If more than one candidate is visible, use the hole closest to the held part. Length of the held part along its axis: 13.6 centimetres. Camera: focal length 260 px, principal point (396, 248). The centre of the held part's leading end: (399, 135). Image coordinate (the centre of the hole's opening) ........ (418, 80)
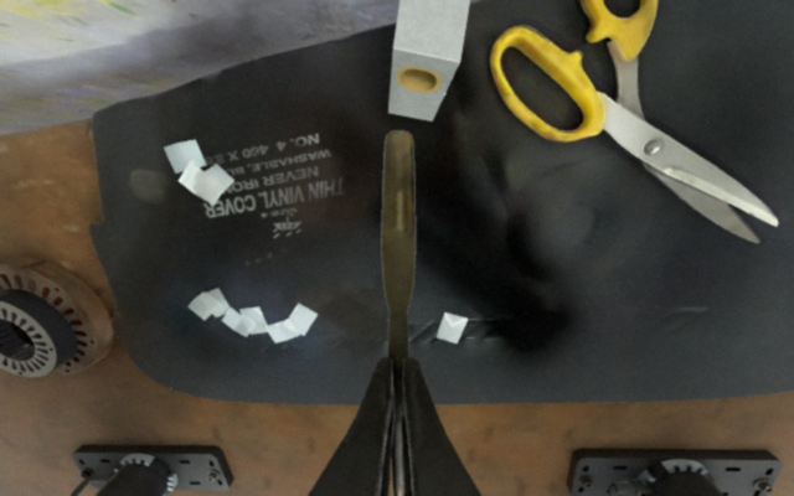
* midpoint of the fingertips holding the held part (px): (398, 369)
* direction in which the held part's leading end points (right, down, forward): [0.01, -0.99, 0.15]
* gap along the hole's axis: 31 mm
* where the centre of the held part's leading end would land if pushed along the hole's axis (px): (410, 61)
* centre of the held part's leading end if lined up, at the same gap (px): (408, 146)

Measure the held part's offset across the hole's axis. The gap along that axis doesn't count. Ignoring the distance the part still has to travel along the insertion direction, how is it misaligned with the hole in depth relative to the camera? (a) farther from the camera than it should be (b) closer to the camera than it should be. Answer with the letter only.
b

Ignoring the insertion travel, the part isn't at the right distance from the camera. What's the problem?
It's too close to the camera.

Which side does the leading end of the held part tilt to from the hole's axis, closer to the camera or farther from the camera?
farther

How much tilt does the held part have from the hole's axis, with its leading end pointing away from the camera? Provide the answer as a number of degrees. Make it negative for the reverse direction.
11

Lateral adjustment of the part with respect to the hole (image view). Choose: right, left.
Right

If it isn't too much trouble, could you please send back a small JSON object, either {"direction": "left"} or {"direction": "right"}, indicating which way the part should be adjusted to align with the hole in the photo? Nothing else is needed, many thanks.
{"direction": "right"}

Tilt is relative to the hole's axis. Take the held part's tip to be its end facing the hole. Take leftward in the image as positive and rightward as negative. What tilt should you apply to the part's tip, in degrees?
-8°

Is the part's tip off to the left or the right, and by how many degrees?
The left, 8°
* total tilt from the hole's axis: 13 deg
